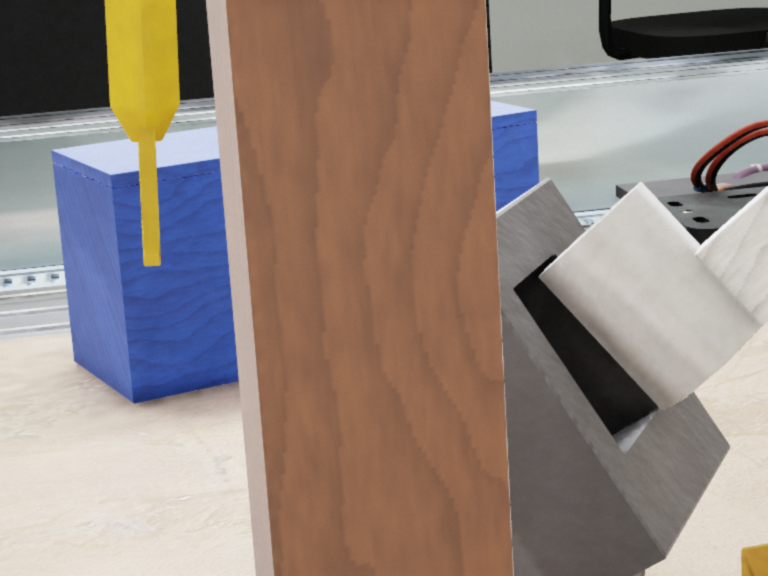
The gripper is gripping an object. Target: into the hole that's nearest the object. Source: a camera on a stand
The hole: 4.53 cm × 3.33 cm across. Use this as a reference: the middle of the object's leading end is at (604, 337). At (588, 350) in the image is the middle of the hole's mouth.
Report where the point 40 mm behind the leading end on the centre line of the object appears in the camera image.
(733, 224)
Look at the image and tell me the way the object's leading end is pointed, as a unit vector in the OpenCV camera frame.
[-0.68, 0.65, 0.35]
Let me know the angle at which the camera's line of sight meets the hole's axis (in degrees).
67.7°
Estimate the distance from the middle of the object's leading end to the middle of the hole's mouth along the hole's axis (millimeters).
5.2 mm
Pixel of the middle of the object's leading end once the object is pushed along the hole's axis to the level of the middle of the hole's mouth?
(586, 348)
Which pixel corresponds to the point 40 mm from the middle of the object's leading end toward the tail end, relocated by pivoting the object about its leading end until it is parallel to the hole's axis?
(748, 250)
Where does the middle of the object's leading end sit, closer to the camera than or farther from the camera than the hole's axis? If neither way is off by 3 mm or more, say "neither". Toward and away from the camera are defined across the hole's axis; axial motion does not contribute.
neither
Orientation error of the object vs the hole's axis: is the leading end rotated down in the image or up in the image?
down
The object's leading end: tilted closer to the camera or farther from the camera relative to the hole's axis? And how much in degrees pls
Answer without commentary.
closer, 5.2°
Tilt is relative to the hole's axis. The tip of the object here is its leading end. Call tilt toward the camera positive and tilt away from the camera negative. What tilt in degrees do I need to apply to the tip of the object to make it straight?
-5.2°
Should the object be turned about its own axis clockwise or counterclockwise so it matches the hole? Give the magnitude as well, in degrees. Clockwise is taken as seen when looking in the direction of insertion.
clockwise, 1.0°
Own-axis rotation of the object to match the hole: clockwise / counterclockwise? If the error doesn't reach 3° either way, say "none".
none
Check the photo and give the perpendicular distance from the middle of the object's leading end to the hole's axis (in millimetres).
0.7 mm
